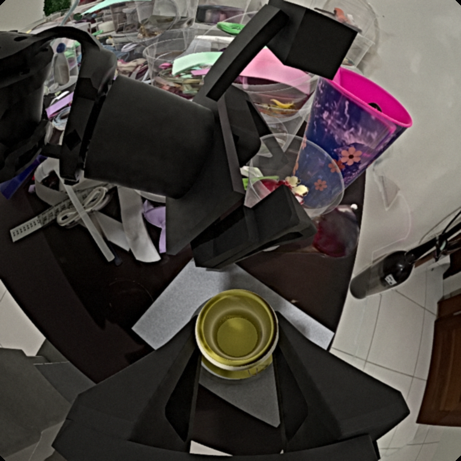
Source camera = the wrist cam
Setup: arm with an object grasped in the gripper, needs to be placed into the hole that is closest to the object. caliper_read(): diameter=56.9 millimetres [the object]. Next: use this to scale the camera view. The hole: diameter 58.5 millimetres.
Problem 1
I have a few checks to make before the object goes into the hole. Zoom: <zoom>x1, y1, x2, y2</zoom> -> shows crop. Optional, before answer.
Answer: <zoom>150, 230, 350, 430</zoom>
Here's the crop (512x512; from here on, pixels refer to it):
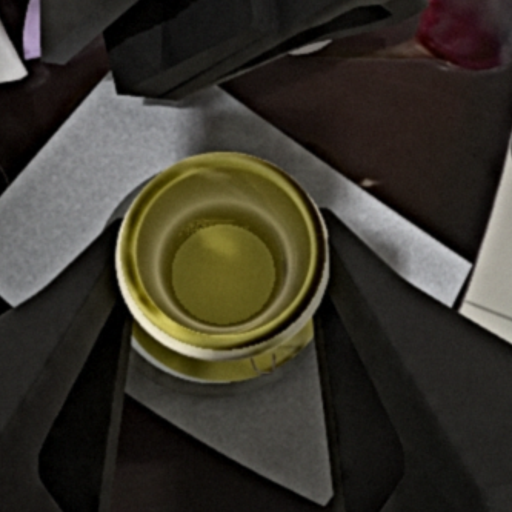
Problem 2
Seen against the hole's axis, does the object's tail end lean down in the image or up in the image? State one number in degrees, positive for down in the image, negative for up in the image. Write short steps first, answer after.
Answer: Leading end at [223, 275]
50 mm back along its center line: [220, 257]
If it were straight, that would be at [272, 274]
The difference has a component of 18.0 px up in the image
At about 5.51 px/mm, that's 18.0 / 5.51 = 3.3 mm
Its tail end leans asin(3.3 / 50) = 4° that way, so its leading end points down in the image
Final answer: -4
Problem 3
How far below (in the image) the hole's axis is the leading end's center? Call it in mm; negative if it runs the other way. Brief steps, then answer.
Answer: Leading end at [223, 275], hole at [217, 278]
Gap along the axis ≈ 5.4 mm
Pushed straight in, it lands at [219, 275]
Its miss has a component of 3.5 px up in the image
Scale that way ≈ 3.6 px/mm
Offset = 3.5 / 3.6 = 1.0 mm
Final answer: -1.0
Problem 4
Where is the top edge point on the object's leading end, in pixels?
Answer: [222, 171]
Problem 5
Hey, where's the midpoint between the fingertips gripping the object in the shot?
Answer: [221, 238]
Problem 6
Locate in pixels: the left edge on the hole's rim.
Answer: [107, 276]
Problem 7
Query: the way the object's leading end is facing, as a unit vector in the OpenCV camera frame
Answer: [0.04, 0.52, 0.85]
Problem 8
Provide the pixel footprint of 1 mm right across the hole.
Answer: 3.7
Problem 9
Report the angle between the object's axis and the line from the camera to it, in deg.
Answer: 4
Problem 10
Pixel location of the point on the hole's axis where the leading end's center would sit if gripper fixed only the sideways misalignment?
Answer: [221, 279]
